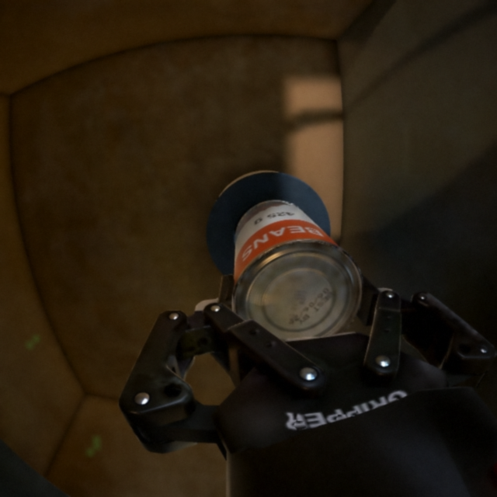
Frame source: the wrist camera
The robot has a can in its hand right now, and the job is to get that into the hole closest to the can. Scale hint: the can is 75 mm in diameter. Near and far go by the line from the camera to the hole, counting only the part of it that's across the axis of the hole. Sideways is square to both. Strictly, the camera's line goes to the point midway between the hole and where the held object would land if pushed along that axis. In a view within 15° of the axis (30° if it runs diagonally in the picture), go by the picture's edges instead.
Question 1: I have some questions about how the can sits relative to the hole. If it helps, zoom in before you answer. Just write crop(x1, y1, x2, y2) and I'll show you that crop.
crop(180, 160, 360, 340)
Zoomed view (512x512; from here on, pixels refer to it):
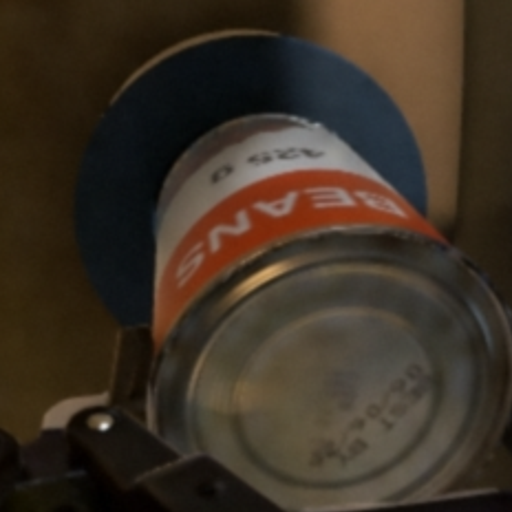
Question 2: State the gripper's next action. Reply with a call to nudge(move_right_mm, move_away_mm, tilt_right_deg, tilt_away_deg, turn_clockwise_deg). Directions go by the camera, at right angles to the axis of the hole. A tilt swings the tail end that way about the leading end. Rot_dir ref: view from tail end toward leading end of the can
nudge(-3.4, 4.1, 1, -1, 0)
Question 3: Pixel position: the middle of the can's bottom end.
(269, 225)
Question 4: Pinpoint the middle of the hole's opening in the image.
(255, 217)
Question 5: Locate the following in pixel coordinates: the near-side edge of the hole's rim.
(215, 123)
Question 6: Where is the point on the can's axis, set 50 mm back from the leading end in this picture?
(293, 285)
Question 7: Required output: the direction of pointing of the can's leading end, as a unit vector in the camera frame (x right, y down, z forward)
[-0.03, -0.35, 0.94]
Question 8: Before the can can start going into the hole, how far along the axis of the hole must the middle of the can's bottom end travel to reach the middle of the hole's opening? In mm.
Can't tell exactly at this size: roughly 10 to 38 mm. A closer look would settle it.
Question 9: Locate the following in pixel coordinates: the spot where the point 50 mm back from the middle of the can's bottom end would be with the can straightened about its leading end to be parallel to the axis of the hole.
(293, 280)
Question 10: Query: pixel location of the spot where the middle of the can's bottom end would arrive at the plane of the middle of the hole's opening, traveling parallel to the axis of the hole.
(259, 203)
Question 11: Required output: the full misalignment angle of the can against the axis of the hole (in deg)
1.6°
